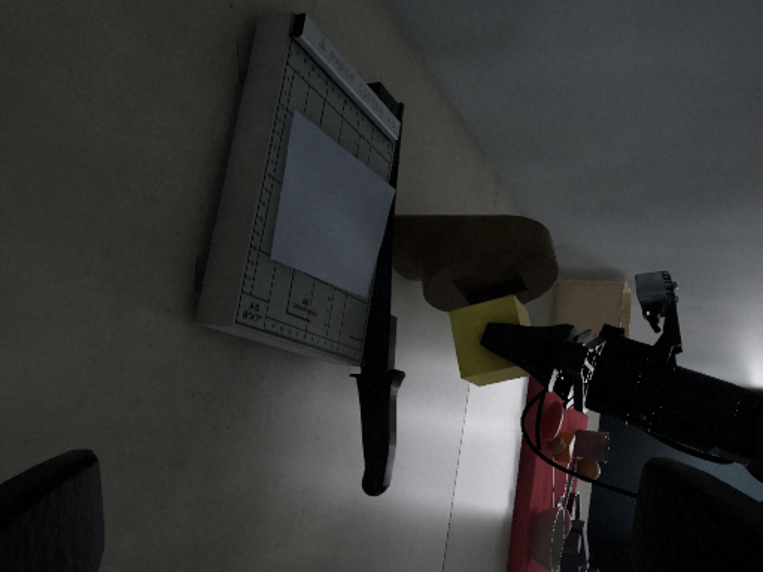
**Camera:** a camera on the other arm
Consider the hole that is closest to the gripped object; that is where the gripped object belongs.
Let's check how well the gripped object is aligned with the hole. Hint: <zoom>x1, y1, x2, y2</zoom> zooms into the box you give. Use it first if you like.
<zoom>370, 190, 620, 440</zoom>
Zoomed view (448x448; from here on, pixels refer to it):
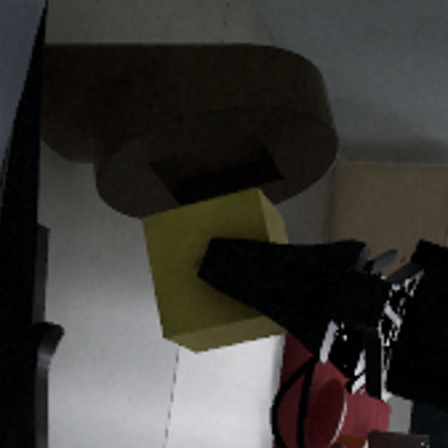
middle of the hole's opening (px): [217, 171]
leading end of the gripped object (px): [213, 215]
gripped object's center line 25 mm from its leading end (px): [223, 263]
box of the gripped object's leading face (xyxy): [140, 186, 282, 241]
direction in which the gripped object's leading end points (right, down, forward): [-0.15, -0.93, 0.33]
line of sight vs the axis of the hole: 64°
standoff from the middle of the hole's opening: 37.5 mm
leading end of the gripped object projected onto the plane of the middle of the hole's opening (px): [201, 150]
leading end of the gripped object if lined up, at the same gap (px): [229, 234]
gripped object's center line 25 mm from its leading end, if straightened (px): [222, 261]
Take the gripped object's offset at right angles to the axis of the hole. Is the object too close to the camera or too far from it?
Too close
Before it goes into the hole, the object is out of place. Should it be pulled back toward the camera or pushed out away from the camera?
Pushed out
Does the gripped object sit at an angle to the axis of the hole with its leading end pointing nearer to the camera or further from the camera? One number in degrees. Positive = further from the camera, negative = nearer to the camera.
-9
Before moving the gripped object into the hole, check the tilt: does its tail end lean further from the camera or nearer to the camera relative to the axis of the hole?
further
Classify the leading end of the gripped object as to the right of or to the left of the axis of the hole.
left
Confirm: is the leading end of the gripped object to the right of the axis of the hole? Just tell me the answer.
no
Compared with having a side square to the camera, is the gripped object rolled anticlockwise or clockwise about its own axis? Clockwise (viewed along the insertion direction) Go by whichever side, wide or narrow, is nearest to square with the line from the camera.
anticlockwise
